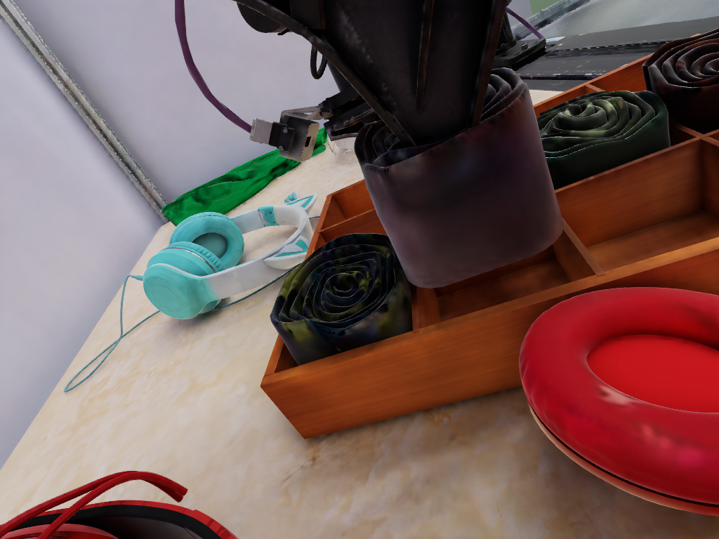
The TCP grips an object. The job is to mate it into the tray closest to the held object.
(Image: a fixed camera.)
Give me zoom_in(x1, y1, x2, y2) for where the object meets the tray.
zoom_in(300, 0, 680, 380)
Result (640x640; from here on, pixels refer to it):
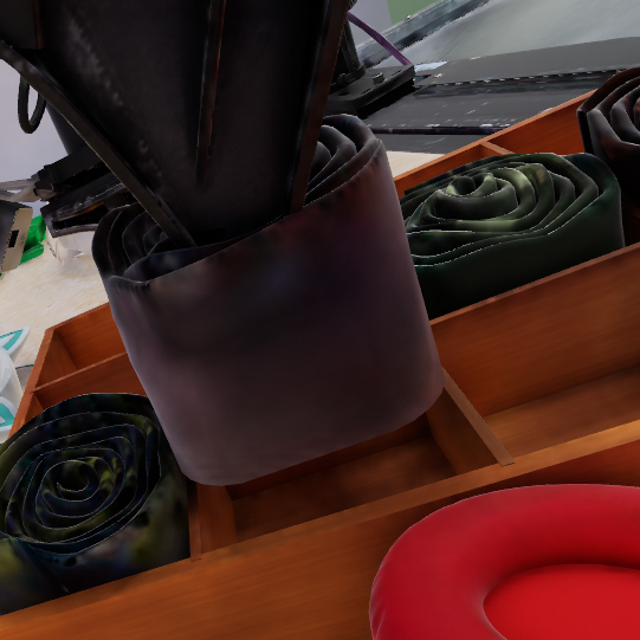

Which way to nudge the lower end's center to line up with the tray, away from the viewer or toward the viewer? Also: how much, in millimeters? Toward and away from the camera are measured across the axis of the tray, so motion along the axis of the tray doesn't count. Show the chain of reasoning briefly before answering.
Lower end at (295, 395), tray at (313, 433)
Gap along the axis ≈ 11.1 mm
Pushed straight in, it lands at (305, 422)
Its miss has a component of 13.3 px away from the viewer
Scale that way ≈ 1.66 px/mm
Offset = 13.3 / 1.66 = 8.0 mm
Final answer: 8.0 mm toward

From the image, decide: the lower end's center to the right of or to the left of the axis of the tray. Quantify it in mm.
1.2 mm left

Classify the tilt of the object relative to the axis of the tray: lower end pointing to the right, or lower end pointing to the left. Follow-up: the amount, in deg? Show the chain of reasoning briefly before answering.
Lower end at (295, 395)
50 mm back along its center line: (240, 256)
If it were straight, that would be at (242, 255)
The difference has a component of 2.6 px to the left
At about 3.57 px/mm, that's 2.6 / 3.57 = 0.7 mm
Its top leans asin(0.7 / 50) = 1° that way, so its lower end points to the right
Final answer: 1 degree right

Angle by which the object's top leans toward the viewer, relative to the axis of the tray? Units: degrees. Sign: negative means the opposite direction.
0

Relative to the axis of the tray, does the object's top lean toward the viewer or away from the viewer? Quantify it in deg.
0 degrees

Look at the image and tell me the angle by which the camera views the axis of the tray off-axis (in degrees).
57

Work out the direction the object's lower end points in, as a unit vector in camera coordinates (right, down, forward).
[0.45, 0.77, 0.45]

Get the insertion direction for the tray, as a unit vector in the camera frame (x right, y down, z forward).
[0.43, 0.77, 0.46]
